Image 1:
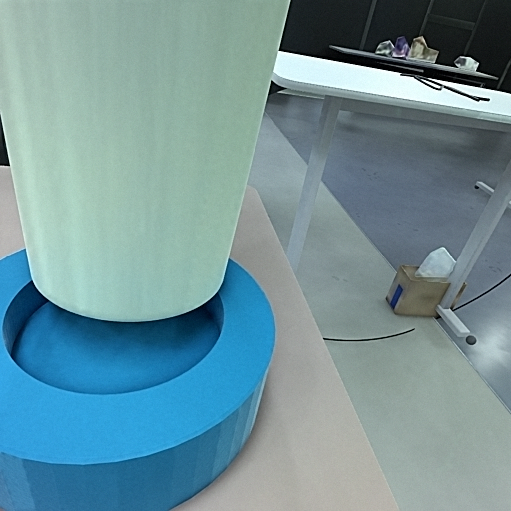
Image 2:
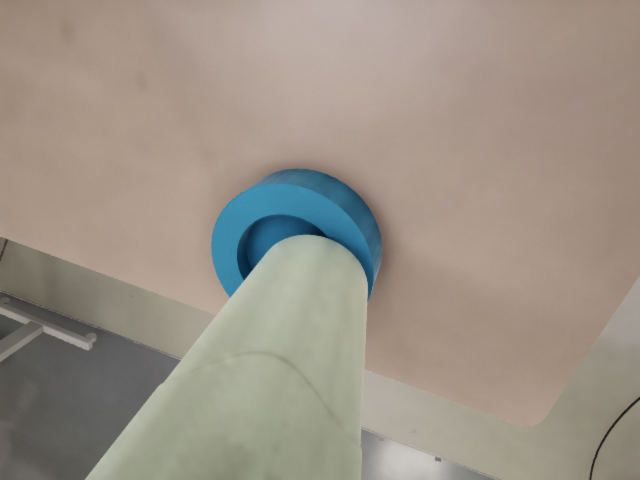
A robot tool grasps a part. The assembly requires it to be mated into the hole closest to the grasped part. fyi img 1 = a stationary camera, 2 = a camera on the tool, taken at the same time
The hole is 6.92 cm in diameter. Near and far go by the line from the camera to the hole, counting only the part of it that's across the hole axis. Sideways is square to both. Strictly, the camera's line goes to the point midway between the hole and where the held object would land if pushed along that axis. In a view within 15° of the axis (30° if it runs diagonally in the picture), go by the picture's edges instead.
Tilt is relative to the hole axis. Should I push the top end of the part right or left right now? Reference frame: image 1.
Left

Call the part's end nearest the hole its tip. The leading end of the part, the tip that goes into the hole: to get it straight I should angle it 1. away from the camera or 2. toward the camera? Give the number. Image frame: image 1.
1

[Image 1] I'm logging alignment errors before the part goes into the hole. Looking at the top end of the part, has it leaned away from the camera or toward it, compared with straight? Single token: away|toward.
away

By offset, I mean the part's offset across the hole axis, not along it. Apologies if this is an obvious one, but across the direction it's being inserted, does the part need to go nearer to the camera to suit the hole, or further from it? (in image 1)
nearer

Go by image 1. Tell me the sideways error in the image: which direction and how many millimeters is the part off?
Right, 4.3 mm

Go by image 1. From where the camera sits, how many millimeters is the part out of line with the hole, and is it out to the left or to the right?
4.3 mm, to the right

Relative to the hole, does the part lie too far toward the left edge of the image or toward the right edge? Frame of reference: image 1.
It lies too far toward the right edge.
